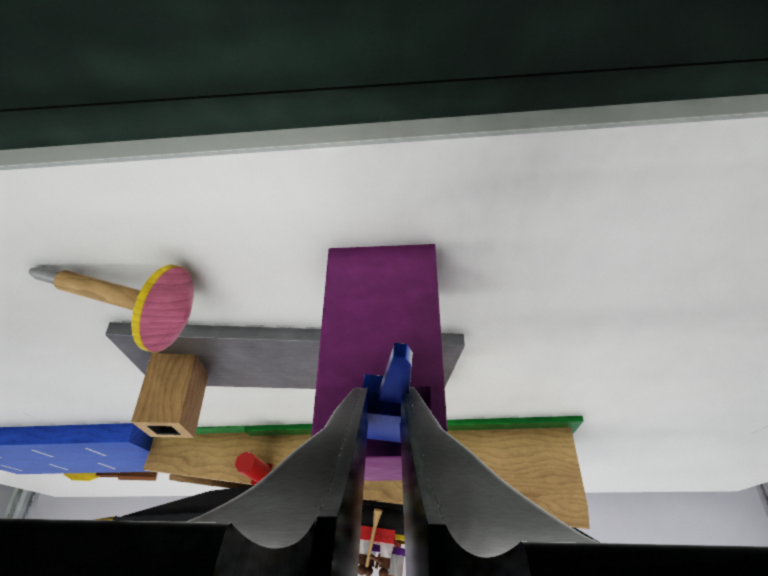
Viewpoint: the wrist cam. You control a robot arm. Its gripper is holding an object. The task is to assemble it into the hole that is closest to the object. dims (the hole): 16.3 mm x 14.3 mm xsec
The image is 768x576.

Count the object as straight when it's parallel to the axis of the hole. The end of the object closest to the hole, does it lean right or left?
It leans left.
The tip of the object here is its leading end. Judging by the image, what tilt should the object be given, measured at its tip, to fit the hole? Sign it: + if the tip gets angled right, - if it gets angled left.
4°
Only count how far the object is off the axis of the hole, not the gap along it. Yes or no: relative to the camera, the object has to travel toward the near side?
No
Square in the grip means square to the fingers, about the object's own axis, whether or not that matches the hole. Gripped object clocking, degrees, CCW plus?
-6°
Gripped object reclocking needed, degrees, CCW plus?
+6°
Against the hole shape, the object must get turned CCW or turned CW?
CCW
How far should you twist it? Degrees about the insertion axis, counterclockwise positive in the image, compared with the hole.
+7
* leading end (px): (386, 423)
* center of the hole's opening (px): (407, 406)
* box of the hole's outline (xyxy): [384, 386, 432, 427]
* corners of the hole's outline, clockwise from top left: (384, 387), (430, 386), (432, 426), (384, 427)
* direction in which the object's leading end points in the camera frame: [0.02, 0.55, 0.83]
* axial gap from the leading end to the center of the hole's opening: 0.07 cm
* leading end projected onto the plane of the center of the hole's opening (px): (386, 423)
